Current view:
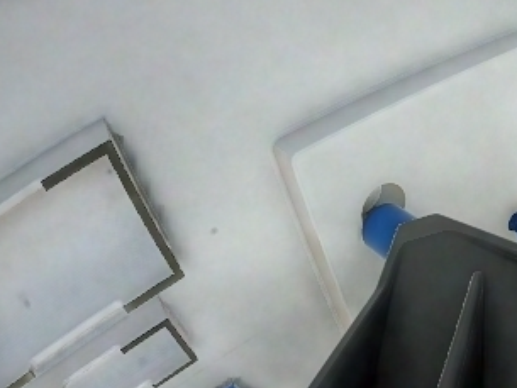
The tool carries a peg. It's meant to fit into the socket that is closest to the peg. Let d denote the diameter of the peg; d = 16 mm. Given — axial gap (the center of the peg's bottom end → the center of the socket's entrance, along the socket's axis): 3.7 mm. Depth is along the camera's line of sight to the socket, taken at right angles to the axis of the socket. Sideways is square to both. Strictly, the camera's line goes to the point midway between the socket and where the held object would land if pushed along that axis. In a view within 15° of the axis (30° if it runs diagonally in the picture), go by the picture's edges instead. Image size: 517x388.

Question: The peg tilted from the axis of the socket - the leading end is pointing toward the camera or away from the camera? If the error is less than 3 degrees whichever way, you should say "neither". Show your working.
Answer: If it were straight, the peg would be seen about 46° from end-on
It's seen about 35° from end-on
Its rear end leans 46 - 35 = 11° toward the camera, so its leading end points away from the camera
Answer: away
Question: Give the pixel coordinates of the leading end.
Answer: (384, 227)
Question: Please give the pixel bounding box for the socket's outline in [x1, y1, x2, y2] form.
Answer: [362, 183, 405, 232]
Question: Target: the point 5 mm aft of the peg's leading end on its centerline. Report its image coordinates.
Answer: (392, 232)
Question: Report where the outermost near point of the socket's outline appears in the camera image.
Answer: (368, 196)
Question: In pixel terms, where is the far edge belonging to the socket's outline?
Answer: (399, 219)
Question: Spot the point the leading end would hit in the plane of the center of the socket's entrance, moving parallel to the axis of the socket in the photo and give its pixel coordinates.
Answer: (377, 222)
